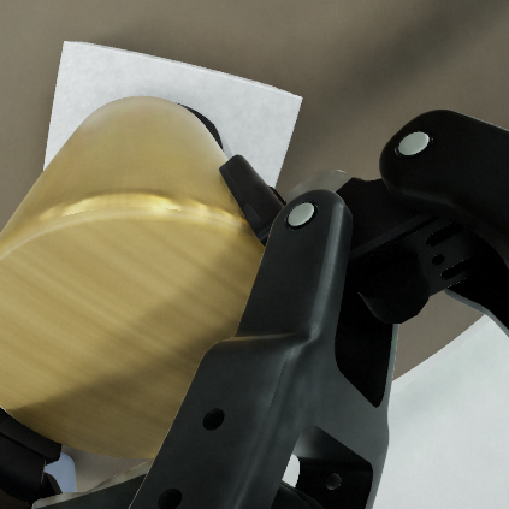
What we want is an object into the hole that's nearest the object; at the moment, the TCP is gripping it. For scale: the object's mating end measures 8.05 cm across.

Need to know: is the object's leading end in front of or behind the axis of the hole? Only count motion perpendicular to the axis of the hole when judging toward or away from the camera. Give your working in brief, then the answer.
Leading end at (142, 172), hole at (154, 181)
Gap along the axis ≈ 1.5 mm
Pushed straight in, it lands at (142, 171)
Its miss has a component of 9.6 px toward the viewer
Scale that way ≈ 1.82 px/mm
Offset = 9.6 / 1.82 = 5.3 mm
Answer: in front
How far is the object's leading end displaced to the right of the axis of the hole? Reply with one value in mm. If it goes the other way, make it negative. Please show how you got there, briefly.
Leading end at (142, 172), hole at (154, 181)
Gap along the axis ≈ 1.5 mm
Pushed straight in, it lands at (142, 171)
Its miss has a component of 12.1 px to the left
Scale that way ≈ 1.92 px/mm
Offset = 12.1 / 1.92 = 6.3 mm
Answer: -6.3
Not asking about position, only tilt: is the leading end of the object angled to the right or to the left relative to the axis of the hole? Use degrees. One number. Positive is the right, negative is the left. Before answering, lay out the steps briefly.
Leading end at (142, 172)
50 mm back along its center line: (141, 214)
If it were straight, that would be at (139, 212)
The difference has a component of 1.7 px to the right
At about 2.54 px/mm, that's 1.7 / 2.54 = 0.7 mm
Its rear end leans asin(0.7 / 50) = 1° that way, so its leading end points to the left
Answer: -1
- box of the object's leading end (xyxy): [65, 95, 219, 239]
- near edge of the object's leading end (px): (143, 94)
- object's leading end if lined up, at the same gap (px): (154, 182)
